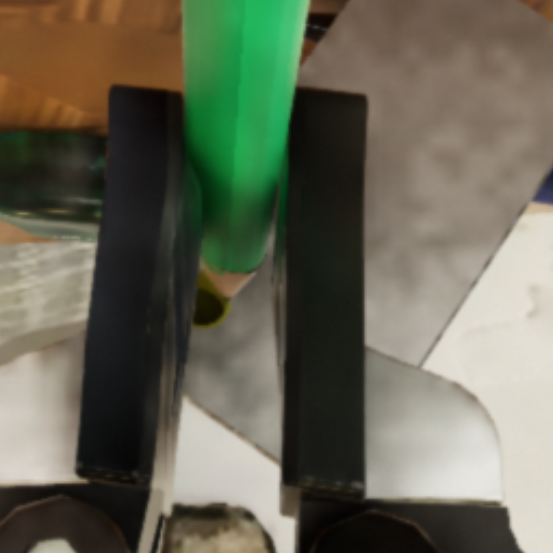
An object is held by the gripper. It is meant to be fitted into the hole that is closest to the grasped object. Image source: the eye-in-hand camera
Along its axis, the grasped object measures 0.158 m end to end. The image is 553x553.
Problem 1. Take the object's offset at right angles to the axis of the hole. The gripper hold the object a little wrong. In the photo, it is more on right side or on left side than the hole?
Right side
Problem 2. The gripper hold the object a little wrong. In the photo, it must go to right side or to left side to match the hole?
Left side
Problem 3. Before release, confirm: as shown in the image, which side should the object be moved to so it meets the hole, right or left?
Left
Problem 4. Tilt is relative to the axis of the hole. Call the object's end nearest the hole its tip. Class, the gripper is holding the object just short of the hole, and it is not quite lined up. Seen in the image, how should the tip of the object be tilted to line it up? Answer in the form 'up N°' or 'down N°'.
up 9°
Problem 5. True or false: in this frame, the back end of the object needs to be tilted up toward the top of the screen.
False
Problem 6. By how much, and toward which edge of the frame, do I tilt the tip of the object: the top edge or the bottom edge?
9° toward the top edge
